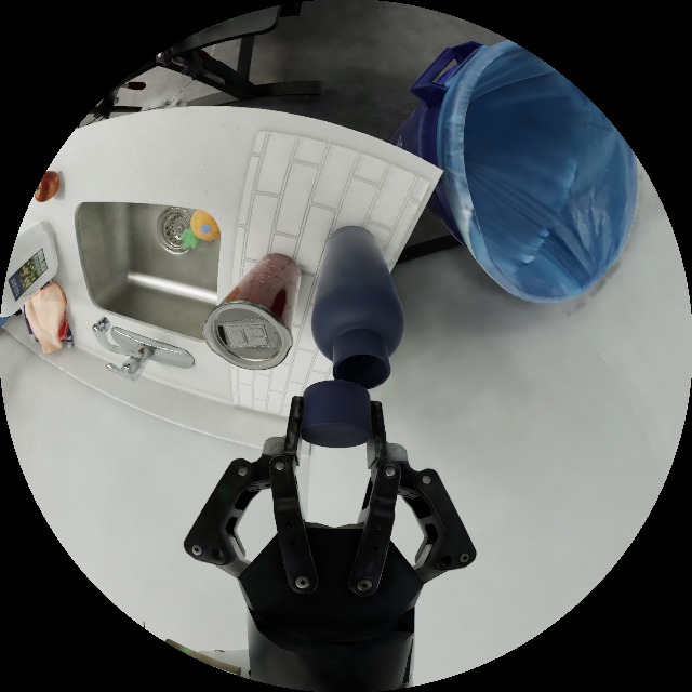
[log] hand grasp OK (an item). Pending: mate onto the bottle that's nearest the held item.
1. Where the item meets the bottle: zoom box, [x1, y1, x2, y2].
[250, 280, 430, 460]
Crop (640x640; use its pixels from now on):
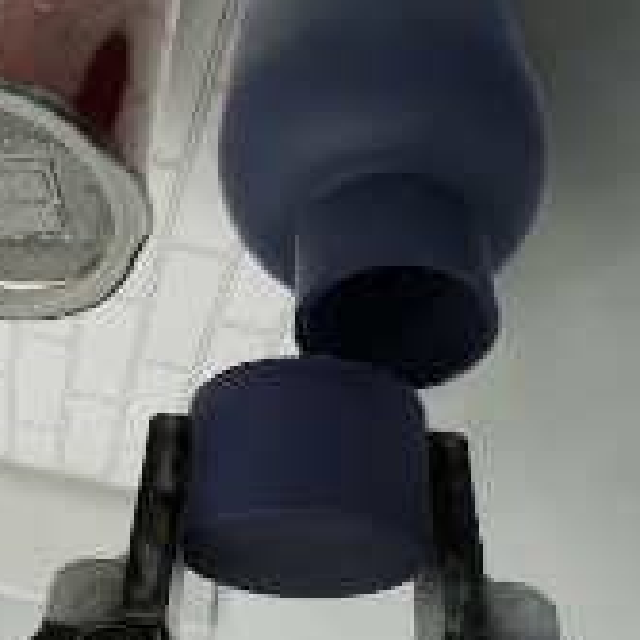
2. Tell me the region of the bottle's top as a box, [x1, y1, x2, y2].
[291, 255, 500, 393]
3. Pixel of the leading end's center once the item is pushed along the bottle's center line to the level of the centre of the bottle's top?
(308, 374)
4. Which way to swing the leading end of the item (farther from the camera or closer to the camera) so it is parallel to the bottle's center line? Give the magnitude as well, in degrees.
farther, 6°
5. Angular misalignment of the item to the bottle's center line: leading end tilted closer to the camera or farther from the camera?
closer
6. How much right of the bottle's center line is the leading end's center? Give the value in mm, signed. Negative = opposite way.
-16
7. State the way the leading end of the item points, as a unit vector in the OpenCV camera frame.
[0.01, -0.75, 0.66]
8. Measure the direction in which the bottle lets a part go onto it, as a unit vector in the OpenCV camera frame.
[-0.01, -0.68, 0.73]
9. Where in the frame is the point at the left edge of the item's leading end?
(190, 415)
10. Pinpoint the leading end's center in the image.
(307, 417)
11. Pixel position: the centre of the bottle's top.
(396, 331)
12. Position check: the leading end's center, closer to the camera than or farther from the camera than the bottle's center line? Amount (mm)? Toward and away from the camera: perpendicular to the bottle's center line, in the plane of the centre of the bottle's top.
farther, 12 mm
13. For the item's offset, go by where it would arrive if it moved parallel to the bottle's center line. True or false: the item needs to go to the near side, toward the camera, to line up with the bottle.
True
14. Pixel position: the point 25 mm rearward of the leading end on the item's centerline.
(303, 549)
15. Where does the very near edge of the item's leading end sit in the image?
(300, 352)
